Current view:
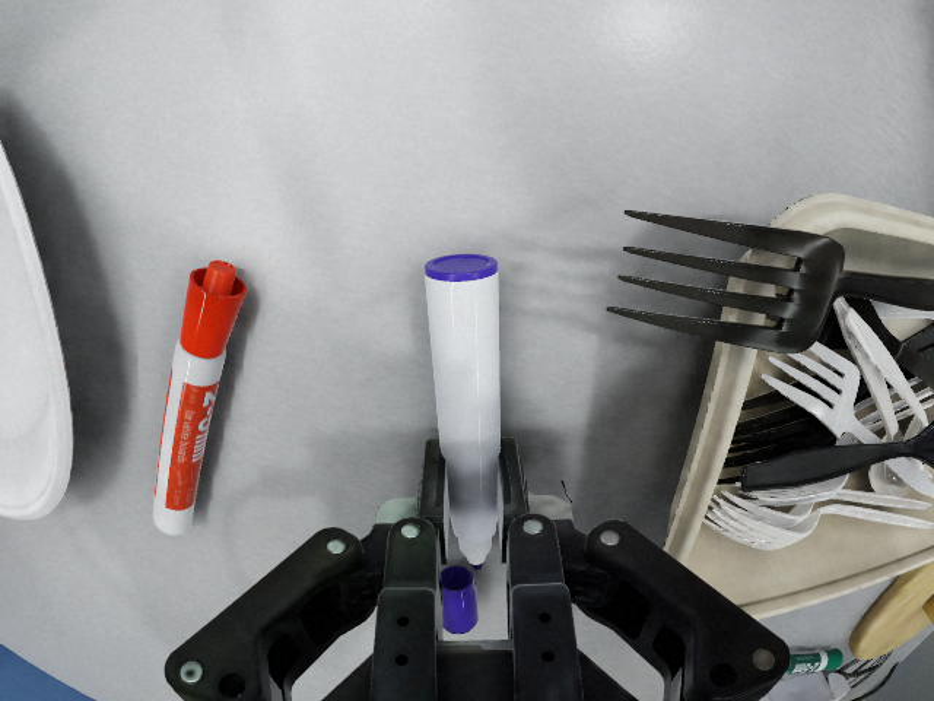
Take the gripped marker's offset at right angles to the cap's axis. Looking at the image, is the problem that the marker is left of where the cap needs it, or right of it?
It's right of it.
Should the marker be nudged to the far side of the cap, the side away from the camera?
Yes
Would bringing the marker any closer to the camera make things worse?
Yes
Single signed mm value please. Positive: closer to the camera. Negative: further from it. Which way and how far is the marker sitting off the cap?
5
